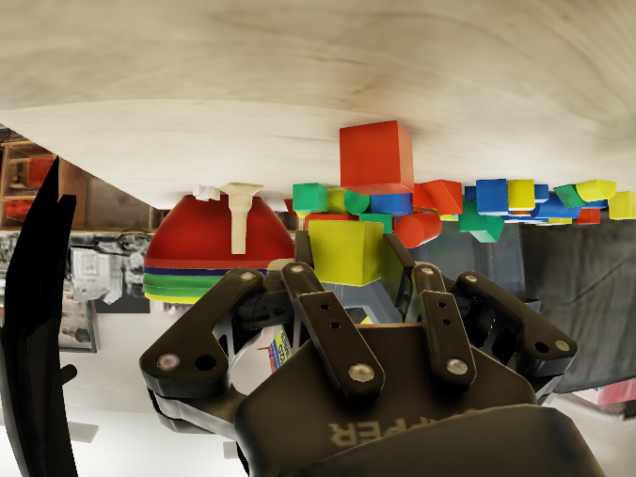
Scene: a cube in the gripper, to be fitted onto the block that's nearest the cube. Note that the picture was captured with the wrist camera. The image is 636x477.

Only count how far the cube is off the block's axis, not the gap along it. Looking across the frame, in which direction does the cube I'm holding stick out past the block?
To the left.

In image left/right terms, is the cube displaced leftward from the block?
Yes

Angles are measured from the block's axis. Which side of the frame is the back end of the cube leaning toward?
Left

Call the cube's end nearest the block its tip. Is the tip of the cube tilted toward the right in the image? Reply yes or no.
yes

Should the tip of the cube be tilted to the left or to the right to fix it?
The tip should be tilted to the left.

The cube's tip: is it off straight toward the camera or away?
Toward, by 2°.

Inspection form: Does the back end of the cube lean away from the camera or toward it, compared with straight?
The back end leans 2° away from the camera.
